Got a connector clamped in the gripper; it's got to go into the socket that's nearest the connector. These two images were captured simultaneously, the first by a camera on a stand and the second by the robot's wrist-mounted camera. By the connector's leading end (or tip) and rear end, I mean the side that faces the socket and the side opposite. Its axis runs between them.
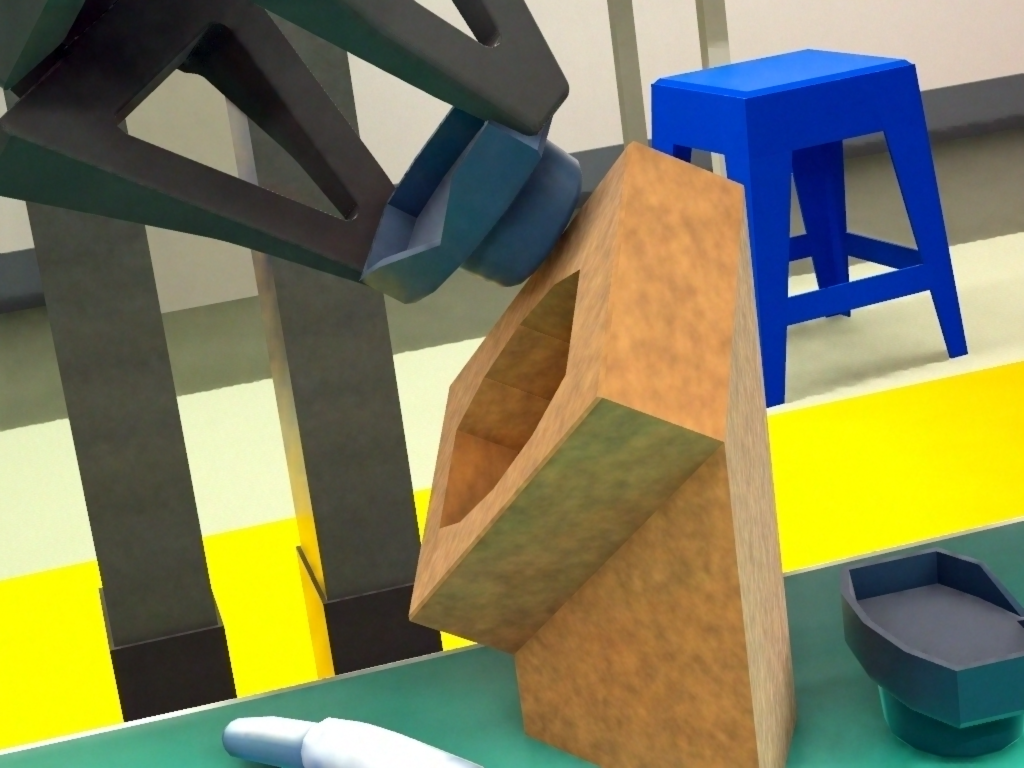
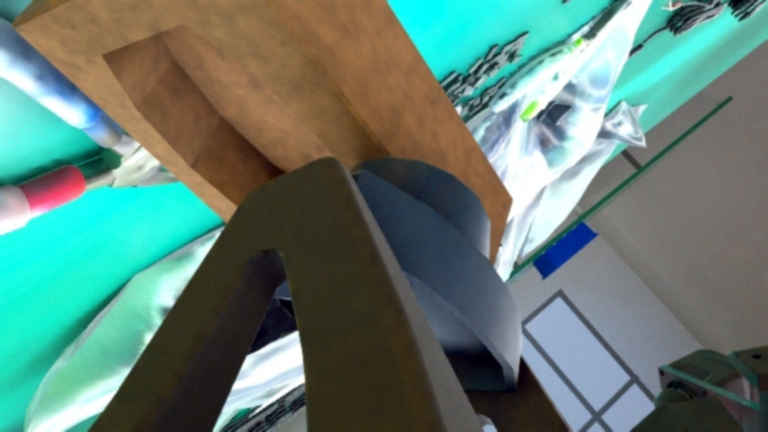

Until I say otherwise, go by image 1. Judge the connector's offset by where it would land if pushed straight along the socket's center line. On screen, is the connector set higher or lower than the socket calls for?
higher
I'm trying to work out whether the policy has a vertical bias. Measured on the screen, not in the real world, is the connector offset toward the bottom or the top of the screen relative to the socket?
Top
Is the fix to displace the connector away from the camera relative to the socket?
No
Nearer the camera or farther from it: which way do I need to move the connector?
Nearer the camera.
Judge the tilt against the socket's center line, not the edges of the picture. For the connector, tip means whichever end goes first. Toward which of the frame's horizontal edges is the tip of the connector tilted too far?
Toward the bottom edge
